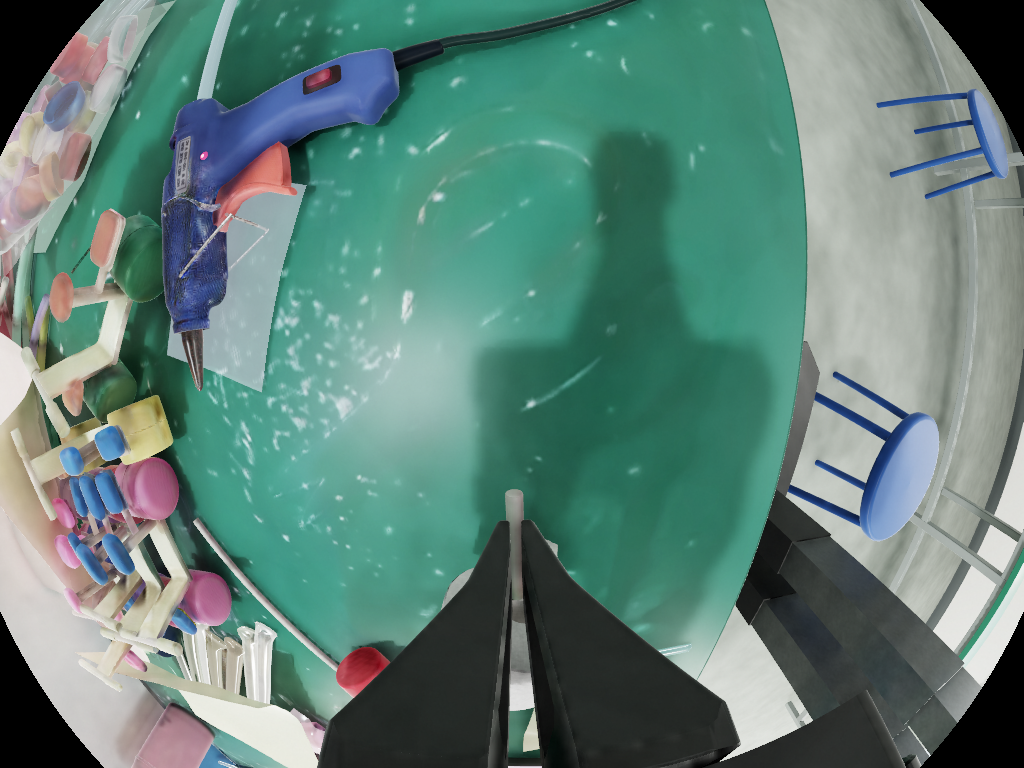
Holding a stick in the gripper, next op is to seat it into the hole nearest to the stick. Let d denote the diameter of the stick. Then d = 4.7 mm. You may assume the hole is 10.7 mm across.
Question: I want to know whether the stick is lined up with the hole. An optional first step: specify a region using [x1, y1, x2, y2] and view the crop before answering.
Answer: [440, 490, 590, 640]
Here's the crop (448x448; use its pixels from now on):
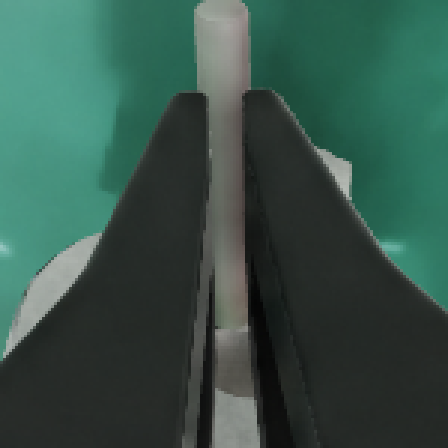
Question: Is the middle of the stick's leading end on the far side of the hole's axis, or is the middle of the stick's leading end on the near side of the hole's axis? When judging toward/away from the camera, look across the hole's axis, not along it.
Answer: near side
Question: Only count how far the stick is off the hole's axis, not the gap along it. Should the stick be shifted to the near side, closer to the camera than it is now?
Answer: No
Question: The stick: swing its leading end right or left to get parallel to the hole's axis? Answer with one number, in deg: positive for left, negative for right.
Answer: 16
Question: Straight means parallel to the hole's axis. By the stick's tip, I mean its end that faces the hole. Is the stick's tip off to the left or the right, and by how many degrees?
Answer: The right, 16°
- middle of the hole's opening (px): x=240, y=362
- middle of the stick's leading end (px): x=230, y=316
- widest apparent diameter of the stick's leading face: 46 px
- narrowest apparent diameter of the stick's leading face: 30 px
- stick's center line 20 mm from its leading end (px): x=226, y=167
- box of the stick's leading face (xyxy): [207, 301, 253, 331]
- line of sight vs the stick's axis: 46°
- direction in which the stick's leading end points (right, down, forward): [0.03, 0.98, 0.22]
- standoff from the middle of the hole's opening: 8.7 mm
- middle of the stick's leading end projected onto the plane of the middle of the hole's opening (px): x=208, y=369
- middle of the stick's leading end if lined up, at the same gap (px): x=263, y=310
